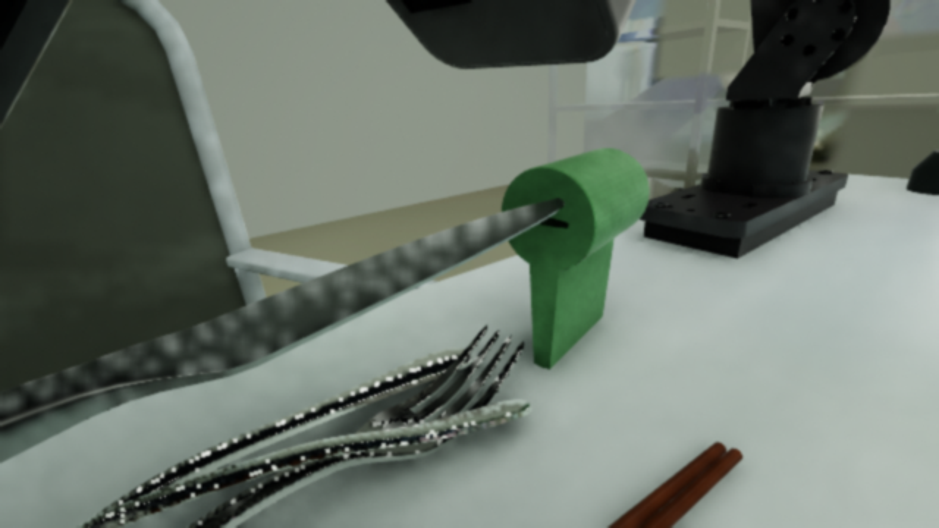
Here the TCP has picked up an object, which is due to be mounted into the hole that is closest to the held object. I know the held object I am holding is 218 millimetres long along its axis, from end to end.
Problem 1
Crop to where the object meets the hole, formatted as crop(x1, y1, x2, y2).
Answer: crop(400, 70, 690, 360)
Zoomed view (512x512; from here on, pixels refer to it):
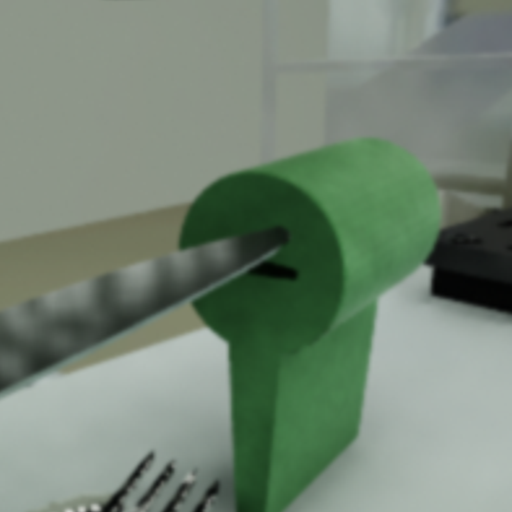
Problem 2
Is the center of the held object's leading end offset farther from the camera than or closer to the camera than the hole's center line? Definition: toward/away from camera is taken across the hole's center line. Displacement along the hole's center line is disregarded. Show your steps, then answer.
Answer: Leading end at [283, 228], hole at [254, 267]
Gap along the axis ≈ 10.3 mm
Pushed straight in, it lands at [311, 216]
Its miss has a component of 72.1 px closer to the camera
Scale that way ≈ 4.81 px/mm
Offset = 72.1 / 4.81 = 15.0 mm
=> Closer
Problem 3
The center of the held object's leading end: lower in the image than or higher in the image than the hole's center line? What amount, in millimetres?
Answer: Higher, 4.1 mm
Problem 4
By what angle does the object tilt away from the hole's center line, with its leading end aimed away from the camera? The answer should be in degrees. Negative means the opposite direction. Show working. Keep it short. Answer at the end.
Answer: If it were straight, the object would be seen about 30° from end-on
It's seen about 32° from end-on
Its back end leans 32 - 30 = 2° farther from the camera, so its leading end points closer to the camera
=> -2
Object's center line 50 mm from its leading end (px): [77, 317]
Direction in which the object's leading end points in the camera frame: [0.65, -0.32, 0.69]
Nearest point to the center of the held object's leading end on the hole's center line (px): [226, 281]
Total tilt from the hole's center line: 2°
